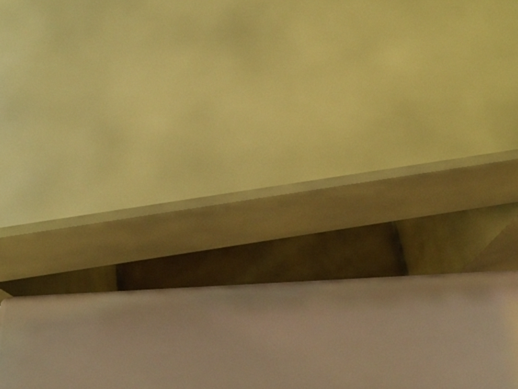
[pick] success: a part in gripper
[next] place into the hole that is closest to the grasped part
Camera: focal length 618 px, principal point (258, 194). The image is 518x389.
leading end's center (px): (267, 332)
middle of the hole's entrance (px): (269, 303)
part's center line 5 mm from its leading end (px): (269, 366)
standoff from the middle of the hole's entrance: 5 mm
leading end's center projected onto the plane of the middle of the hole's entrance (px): (263, 302)
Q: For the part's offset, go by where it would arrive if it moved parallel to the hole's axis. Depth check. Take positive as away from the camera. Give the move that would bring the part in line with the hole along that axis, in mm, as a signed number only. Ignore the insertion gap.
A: +2
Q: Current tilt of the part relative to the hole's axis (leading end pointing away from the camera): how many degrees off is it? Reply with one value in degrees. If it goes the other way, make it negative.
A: 0.3
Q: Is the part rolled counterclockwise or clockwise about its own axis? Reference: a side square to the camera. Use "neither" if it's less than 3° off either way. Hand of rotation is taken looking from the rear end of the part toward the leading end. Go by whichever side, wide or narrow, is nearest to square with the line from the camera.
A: neither
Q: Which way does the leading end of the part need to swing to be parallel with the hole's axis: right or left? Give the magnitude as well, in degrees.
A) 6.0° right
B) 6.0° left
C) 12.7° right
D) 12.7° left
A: B
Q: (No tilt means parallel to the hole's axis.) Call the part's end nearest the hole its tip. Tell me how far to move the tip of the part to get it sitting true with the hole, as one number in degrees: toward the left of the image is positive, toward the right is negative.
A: 6.0°
